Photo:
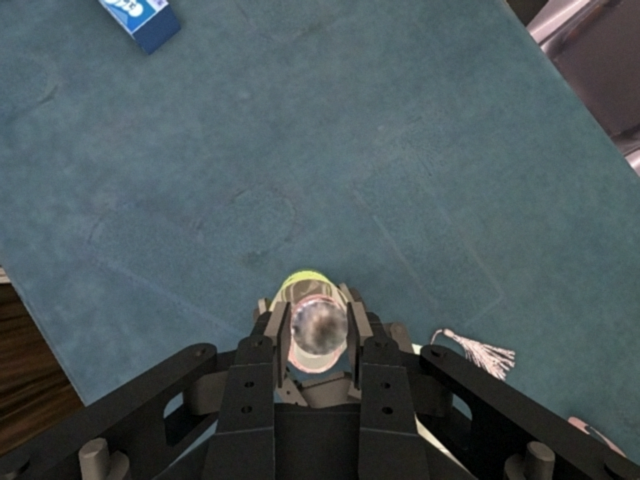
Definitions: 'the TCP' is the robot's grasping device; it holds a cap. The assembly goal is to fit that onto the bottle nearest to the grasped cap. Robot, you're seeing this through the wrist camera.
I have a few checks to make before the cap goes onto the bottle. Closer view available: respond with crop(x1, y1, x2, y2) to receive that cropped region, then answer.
crop(230, 200, 420, 390)
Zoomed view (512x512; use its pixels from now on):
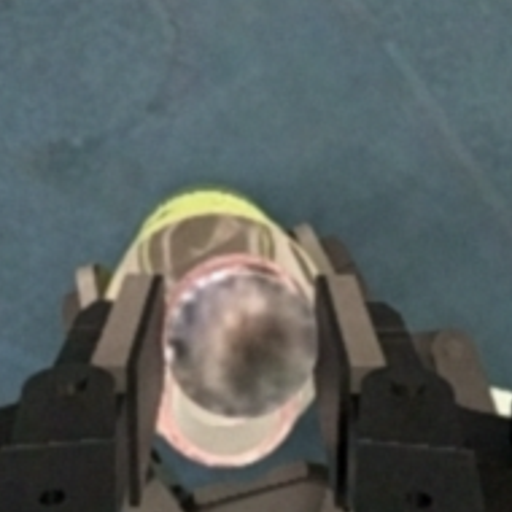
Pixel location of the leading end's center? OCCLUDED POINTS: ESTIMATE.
(238, 329)
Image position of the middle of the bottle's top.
(226, 399)
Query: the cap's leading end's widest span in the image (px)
153 px
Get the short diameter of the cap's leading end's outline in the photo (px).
151 px
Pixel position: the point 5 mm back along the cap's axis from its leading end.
(238, 336)
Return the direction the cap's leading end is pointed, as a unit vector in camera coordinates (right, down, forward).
[0.01, 0.00, 1.00]
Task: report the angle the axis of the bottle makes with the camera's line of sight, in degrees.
15°
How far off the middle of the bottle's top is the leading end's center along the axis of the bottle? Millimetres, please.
Hard to tell when looking along the axis: roughly 1 to 20 mm. A look from the side would settle it.
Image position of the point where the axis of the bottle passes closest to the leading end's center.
(225, 415)
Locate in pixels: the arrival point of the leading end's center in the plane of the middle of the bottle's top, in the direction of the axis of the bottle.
(239, 319)
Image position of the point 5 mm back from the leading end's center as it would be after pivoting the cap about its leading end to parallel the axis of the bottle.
(238, 335)
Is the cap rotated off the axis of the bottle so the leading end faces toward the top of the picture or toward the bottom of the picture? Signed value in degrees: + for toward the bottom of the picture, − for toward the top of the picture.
-4
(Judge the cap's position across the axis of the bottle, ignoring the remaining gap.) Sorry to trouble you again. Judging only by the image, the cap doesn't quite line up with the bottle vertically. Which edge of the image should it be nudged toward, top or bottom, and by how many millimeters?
Bottom, 15.5 mm
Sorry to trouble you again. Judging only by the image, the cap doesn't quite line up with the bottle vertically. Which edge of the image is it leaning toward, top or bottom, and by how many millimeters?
Top, 15.5 mm
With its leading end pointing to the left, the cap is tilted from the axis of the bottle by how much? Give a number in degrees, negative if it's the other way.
0
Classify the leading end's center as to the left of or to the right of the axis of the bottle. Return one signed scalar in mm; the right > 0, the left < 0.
2.4
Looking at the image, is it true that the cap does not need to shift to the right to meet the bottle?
Yes
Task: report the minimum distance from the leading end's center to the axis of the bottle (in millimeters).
15.7 mm
